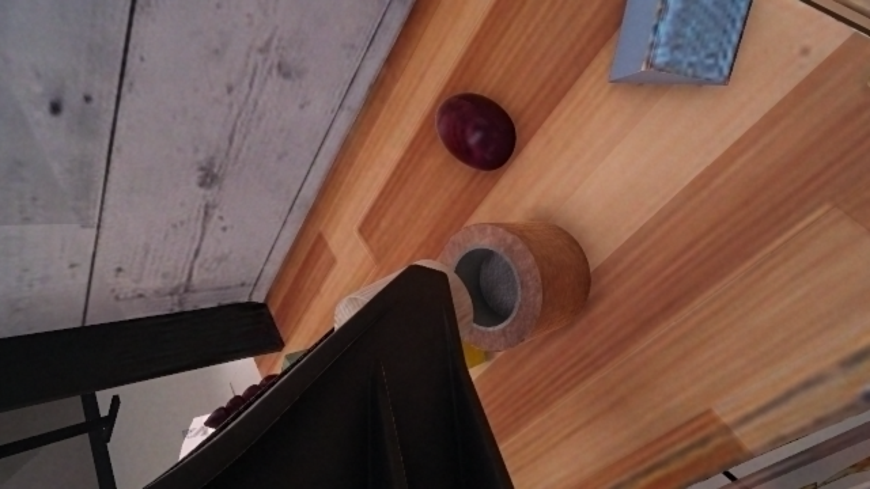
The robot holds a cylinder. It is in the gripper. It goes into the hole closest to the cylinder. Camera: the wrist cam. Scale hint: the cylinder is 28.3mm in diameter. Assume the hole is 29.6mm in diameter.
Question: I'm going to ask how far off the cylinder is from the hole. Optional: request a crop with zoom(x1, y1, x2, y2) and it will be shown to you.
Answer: zoom(360, 200, 590, 430)
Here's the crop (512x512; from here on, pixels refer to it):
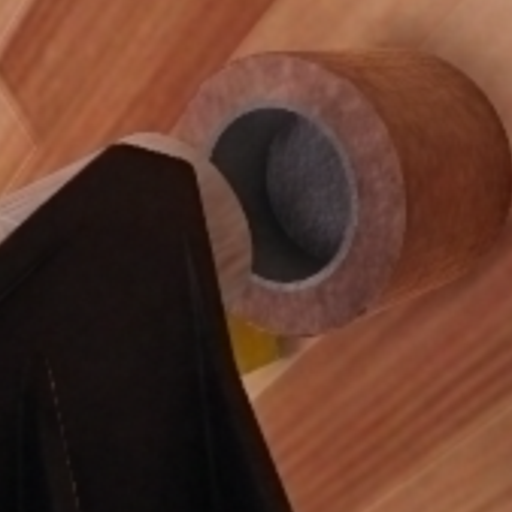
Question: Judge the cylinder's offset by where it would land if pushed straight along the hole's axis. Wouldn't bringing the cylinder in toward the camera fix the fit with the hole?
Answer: No
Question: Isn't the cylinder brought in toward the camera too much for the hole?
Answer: Yes
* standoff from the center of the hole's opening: 29.6 mm
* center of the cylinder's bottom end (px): (171, 225)
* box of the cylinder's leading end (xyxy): [98, 131, 254, 315]
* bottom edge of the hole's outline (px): (294, 282)
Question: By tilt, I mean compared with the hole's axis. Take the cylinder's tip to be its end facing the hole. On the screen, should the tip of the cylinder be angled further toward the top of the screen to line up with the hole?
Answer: No
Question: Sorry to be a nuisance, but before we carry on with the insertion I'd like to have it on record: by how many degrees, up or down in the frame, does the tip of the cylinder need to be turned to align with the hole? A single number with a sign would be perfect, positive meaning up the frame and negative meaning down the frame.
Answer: -14°
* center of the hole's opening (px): (273, 195)
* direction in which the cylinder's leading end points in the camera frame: [0.62, -0.30, 0.72]
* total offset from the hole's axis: 3.6 mm
